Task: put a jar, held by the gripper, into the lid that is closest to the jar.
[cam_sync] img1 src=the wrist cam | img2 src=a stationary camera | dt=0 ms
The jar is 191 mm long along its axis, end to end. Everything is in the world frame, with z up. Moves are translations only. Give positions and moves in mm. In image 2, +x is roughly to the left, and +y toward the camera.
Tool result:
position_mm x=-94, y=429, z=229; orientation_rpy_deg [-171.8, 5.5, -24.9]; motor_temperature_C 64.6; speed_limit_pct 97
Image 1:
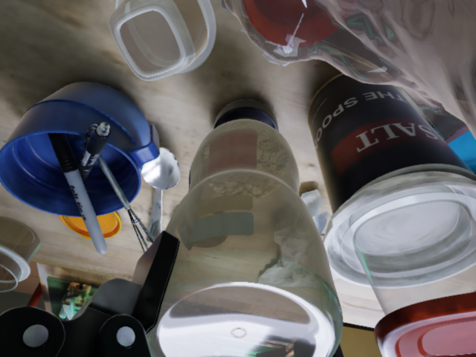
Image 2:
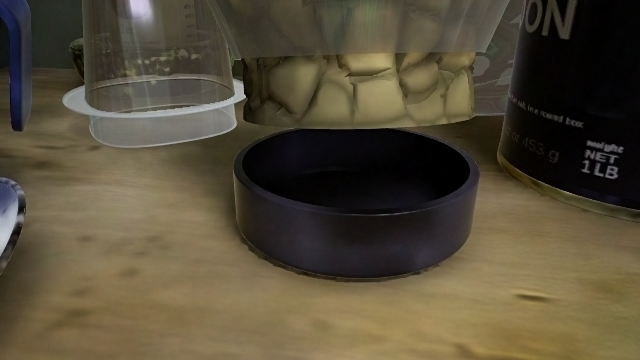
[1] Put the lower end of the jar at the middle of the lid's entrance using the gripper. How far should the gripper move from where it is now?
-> x=0, y=-3, z=-13
